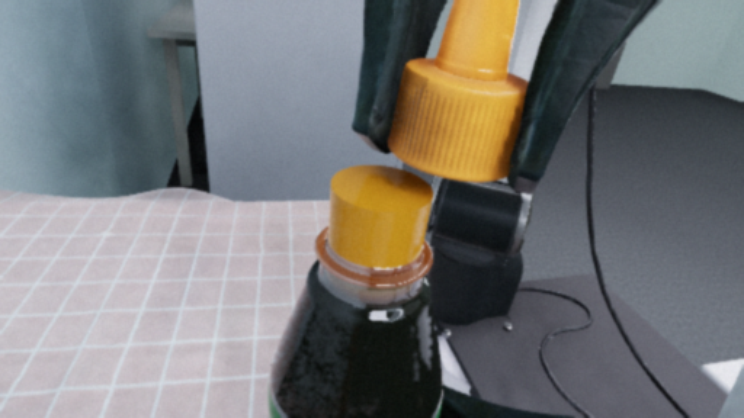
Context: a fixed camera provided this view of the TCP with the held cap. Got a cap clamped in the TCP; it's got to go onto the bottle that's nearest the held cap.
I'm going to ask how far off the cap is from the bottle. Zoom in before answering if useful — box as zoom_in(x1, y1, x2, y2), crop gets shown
zoom_in(220, 0, 620, 400)
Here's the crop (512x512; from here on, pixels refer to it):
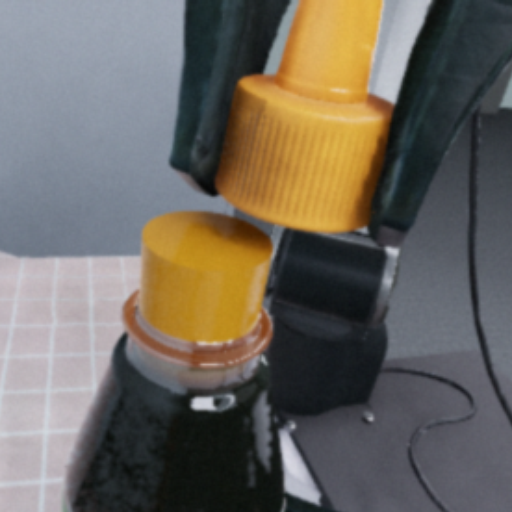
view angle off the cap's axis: 69°
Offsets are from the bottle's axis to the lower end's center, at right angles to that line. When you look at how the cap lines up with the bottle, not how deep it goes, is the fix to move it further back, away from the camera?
No
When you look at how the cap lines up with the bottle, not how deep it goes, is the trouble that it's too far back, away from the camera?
Yes
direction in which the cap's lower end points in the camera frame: [-0.14, 0.86, 0.49]
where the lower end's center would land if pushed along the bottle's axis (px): x=286, y=233
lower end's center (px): x=294, y=196
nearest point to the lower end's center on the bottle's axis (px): x=213, y=198
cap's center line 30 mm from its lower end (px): x=334, y=32
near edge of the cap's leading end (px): x=293, y=230
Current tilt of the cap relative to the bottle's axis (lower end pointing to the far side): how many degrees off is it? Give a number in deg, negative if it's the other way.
0
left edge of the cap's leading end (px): x=214, y=181
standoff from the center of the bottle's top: 8 mm
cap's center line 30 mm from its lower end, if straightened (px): x=329, y=31
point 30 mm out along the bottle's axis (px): x=229, y=77
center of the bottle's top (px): x=207, y=237
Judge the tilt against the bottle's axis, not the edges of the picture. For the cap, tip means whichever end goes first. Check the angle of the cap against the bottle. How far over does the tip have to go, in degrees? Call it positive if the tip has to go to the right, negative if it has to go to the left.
+2°
